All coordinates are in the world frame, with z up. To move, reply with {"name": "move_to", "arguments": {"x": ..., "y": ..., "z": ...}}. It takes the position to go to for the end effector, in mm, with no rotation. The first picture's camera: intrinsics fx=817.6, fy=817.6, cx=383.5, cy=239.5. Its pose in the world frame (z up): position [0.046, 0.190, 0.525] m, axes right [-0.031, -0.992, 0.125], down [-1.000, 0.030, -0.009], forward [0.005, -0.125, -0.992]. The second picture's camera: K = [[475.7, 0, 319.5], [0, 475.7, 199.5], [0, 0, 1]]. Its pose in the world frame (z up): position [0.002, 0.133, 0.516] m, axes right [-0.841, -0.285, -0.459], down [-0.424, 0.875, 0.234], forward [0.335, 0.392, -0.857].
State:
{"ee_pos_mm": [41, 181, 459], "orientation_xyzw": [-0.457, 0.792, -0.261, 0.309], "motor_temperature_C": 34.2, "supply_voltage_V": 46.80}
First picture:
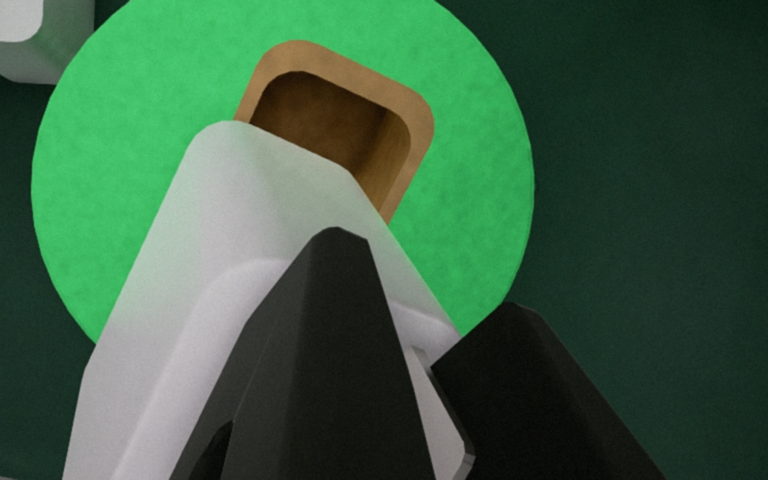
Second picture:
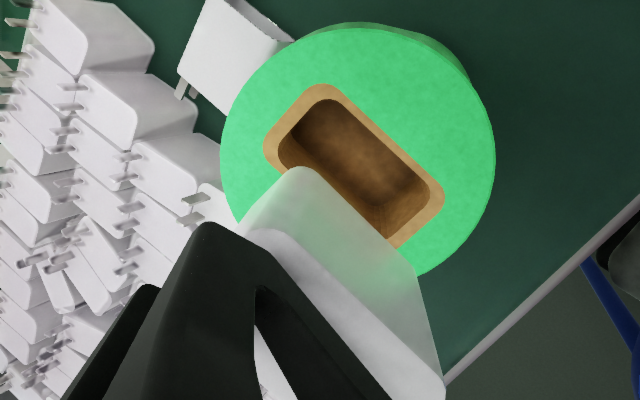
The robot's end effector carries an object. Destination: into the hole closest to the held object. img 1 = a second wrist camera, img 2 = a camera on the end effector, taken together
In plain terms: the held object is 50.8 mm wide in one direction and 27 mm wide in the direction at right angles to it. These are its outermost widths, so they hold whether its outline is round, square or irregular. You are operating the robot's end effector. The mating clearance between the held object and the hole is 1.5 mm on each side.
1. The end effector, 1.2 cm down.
{"name": "move_to", "arguments": {"x": 41, "y": 181, "z": 447}}
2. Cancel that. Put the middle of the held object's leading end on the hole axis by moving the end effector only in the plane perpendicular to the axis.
{"name": "move_to", "arguments": {"x": 39, "y": 169, "z": 458}}
